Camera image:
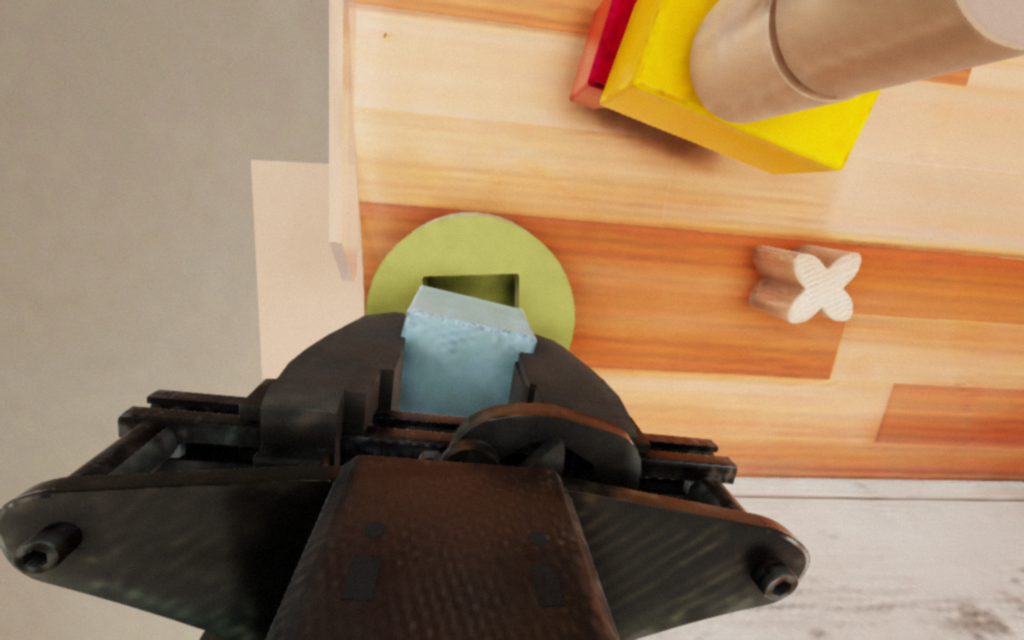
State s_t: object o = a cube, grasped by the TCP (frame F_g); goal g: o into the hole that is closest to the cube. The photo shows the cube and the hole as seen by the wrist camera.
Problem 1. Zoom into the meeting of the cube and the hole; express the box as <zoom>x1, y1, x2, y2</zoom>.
<zoom>370, 200, 590, 420</zoom>
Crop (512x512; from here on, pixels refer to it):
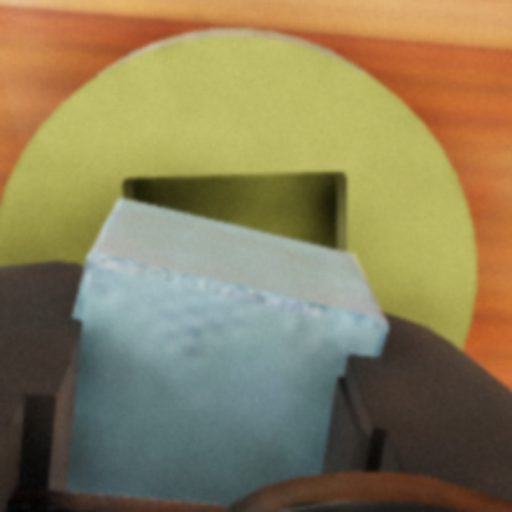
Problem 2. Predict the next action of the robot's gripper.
Roll the cube 16 deg counterclockwise, as seen from its tail end. Move the cube 3.8 mm right. Then guide it straight in.
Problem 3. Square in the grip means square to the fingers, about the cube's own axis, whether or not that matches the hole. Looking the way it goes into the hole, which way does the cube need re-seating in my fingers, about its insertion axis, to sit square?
Counterclockwise
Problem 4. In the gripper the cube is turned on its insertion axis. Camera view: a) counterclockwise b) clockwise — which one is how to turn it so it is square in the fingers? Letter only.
a
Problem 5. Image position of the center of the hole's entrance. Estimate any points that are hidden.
(238, 285)
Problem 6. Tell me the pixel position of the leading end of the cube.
(208, 341)
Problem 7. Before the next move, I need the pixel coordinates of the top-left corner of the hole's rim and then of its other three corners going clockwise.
(121, 176), (346, 171), (346, 387), (134, 395)
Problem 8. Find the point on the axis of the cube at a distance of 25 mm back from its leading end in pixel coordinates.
(205, 423)
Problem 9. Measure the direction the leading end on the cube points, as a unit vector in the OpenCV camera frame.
[-0.10, -0.27, 0.96]
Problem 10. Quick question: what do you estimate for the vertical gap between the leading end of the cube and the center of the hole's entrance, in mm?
27.4 mm
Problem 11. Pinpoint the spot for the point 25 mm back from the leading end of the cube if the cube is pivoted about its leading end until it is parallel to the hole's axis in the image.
(203, 423)
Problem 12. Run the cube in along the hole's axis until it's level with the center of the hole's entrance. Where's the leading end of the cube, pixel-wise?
(212, 279)
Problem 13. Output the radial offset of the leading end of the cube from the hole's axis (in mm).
3.9 mm
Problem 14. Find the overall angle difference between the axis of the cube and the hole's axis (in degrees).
0 deg
